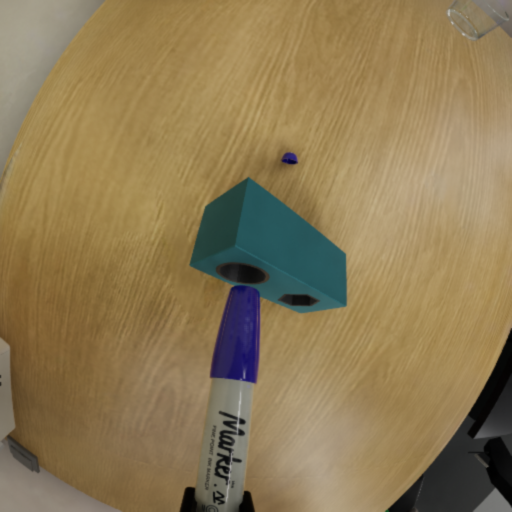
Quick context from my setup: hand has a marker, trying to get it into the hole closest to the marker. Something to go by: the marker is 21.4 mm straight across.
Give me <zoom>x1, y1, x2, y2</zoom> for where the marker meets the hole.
<zoom>160, 180, 410, 430</zoom>
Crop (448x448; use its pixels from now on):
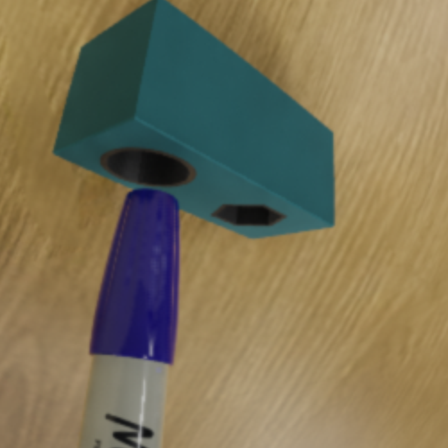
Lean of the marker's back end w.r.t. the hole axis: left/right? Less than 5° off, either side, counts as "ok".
ok
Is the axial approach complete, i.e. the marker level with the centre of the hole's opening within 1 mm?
No
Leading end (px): x=151, y=200
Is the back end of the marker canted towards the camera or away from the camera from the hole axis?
Towards
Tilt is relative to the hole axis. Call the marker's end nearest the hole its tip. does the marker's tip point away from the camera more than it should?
yes
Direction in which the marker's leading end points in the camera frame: [0.10, -0.83, 0.55]
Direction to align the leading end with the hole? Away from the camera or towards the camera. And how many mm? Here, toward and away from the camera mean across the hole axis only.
5.8 mm away
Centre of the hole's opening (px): x=147, y=169
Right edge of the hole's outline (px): x=189, y=175
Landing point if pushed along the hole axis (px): x=157, y=163
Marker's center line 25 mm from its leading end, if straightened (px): x=138, y=288
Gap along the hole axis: 11.6 mm
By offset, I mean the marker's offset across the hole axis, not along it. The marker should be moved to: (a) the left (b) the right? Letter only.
a
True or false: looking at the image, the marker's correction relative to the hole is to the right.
False
